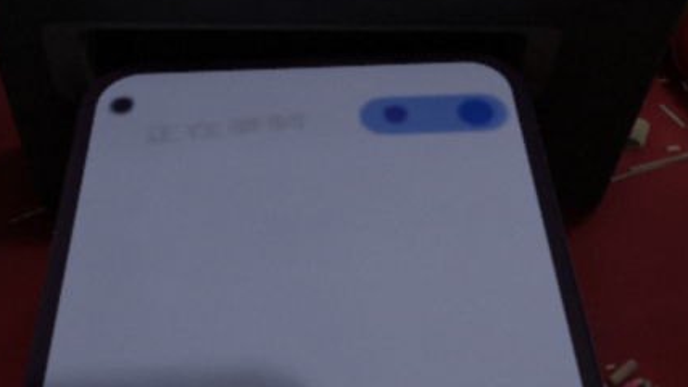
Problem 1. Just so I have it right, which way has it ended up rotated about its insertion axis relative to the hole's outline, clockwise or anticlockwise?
Anticlockwise
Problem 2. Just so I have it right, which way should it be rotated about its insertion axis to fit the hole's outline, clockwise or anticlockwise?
Clockwise
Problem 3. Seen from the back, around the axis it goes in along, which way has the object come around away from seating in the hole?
Counterclockwise
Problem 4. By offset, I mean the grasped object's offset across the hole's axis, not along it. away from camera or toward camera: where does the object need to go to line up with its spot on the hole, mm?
toward camera, 2 mm
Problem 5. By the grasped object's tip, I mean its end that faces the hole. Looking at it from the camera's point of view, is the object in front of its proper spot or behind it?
behind
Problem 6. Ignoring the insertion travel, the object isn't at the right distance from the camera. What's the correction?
Bring it closer to the camera.
